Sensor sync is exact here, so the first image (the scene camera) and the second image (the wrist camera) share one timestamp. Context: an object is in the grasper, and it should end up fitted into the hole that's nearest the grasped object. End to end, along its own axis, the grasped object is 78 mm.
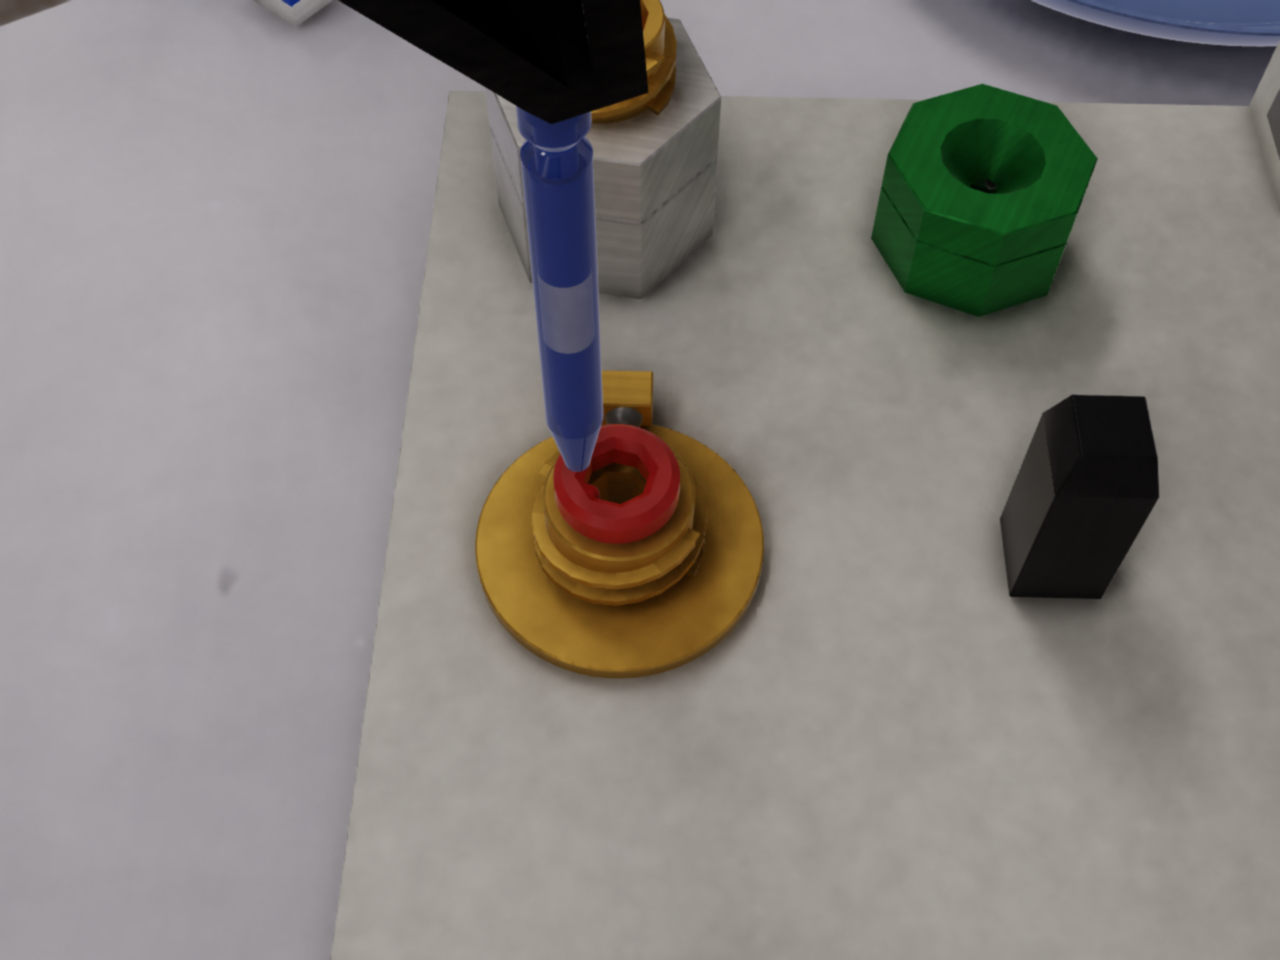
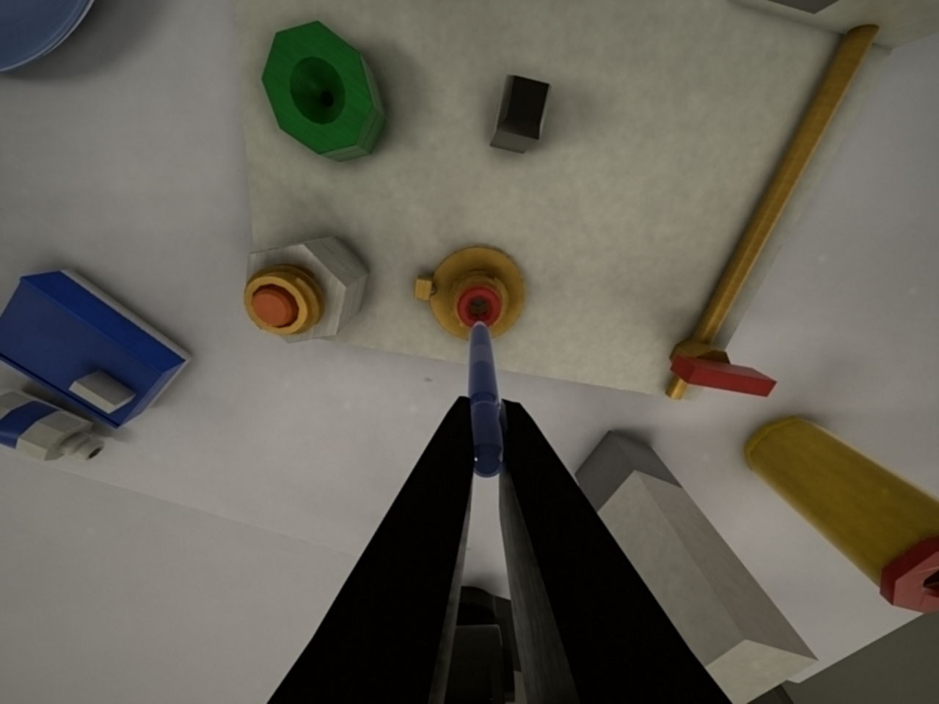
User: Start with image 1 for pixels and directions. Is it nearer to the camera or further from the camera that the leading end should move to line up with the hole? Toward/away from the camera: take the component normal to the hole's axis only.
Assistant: Further

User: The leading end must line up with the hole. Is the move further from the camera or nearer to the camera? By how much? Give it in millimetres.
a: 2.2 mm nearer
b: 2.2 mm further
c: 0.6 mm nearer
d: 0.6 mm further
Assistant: d

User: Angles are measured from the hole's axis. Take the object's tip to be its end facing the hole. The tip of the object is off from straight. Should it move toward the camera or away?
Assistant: away
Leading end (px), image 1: (577, 462)
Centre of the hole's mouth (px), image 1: (616, 471)
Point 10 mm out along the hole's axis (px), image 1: (615, 431)
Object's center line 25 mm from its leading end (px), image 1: (569, 348)
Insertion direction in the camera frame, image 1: [0.00, 0.54, 0.84]
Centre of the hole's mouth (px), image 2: (479, 309)
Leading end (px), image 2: (479, 324)
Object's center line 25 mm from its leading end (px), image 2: (480, 349)
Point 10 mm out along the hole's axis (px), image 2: (480, 316)
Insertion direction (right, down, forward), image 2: [-0.02, -0.41, 0.91]
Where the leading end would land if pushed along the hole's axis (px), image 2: (479, 321)
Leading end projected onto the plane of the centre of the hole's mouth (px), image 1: (578, 477)
